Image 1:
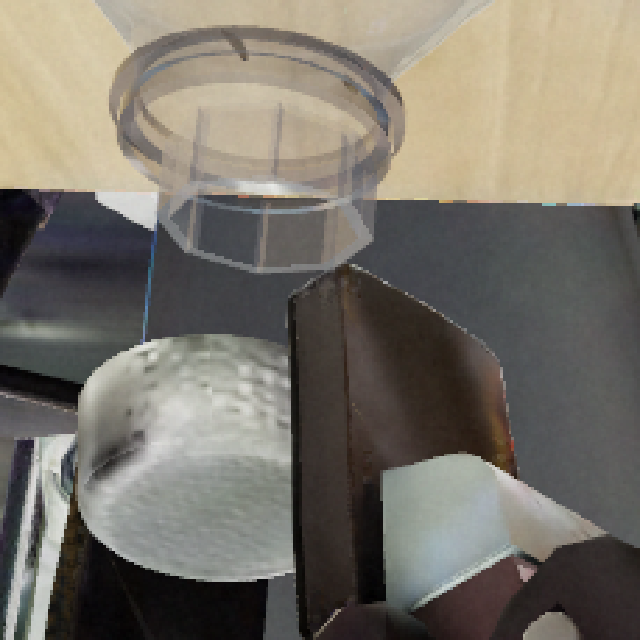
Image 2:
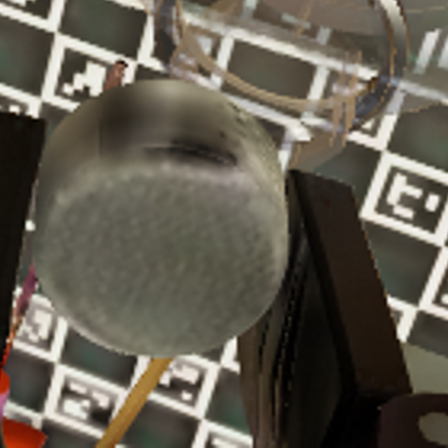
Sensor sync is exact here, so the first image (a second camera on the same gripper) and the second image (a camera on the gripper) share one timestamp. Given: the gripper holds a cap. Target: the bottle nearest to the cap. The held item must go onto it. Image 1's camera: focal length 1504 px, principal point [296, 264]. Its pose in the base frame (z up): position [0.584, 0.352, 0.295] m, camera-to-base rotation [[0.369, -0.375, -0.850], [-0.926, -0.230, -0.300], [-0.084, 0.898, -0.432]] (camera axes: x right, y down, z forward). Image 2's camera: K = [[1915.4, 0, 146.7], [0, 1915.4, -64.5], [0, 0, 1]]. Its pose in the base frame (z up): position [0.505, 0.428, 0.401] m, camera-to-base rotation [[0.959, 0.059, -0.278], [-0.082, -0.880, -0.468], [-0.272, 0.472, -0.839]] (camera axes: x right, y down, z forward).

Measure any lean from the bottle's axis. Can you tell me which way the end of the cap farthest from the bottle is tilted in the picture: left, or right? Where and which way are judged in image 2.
Right
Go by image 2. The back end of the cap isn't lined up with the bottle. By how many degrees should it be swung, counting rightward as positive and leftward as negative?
-14°
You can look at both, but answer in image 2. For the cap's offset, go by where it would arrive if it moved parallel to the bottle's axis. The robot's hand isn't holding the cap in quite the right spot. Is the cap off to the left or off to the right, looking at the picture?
It's off to the left.
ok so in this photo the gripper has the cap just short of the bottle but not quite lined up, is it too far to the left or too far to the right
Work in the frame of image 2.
too far to the left
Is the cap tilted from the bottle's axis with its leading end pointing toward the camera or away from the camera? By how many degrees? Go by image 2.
away, 6°
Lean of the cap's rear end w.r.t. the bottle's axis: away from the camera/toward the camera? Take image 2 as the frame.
toward
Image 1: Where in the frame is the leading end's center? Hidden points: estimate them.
[217, 415]
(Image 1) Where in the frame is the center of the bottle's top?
[265, 227]
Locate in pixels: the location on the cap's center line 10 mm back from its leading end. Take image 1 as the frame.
[215, 505]
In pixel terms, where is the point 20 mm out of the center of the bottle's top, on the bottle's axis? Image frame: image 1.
[245, 419]
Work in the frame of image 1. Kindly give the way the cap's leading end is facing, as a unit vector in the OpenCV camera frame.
[-0.01, -0.77, 0.64]
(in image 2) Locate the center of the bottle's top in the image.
[257, 105]
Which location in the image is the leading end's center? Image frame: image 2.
[160, 188]
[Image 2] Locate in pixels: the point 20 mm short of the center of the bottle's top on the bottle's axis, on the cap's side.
[213, 213]
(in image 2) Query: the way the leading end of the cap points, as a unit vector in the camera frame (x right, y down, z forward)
[0.01, -0.47, 0.88]
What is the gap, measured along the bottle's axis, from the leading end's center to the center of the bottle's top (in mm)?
18 mm
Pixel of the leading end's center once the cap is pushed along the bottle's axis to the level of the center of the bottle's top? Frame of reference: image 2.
[203, 94]
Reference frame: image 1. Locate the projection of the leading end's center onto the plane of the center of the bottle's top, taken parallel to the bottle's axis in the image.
[236, 249]
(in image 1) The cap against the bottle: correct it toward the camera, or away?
toward the camera
